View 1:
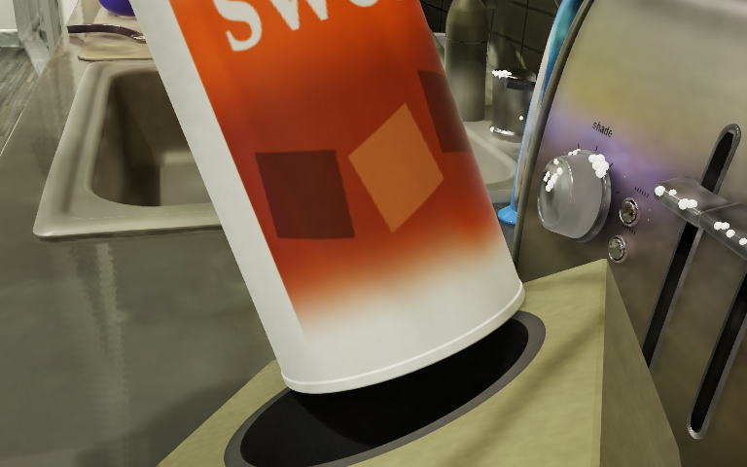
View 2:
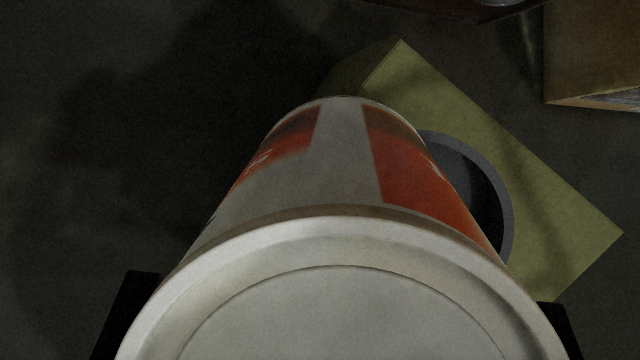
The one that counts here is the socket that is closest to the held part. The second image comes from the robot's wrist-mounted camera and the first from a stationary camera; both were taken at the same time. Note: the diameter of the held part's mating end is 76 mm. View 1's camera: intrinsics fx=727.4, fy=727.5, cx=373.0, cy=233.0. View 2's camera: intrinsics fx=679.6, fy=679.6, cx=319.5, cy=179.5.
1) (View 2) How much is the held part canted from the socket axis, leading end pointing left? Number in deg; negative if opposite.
2
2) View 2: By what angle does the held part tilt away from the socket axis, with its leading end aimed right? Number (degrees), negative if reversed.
-2
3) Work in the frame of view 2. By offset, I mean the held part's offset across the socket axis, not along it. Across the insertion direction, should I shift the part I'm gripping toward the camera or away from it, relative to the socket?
I should shift it away from the camera.
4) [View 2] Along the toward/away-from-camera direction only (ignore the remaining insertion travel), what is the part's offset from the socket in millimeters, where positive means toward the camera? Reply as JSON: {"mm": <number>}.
{"mm": 21.2}
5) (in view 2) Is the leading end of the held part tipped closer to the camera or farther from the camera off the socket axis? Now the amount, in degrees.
1° farther
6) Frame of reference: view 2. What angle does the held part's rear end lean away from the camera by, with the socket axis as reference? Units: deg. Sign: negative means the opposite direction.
-1
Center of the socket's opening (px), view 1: x=382, y=382
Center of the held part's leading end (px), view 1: x=403, y=331
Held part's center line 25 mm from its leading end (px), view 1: x=373, y=255
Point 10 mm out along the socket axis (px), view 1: x=367, y=347
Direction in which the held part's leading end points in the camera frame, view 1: [0.35, 0.93, 0.13]
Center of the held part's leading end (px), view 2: x=342, y=186
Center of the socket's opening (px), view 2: x=409, y=230
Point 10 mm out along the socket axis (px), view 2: x=411, y=238
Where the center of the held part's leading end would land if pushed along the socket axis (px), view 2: x=342, y=185
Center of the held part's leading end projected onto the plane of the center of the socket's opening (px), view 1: x=405, y=337
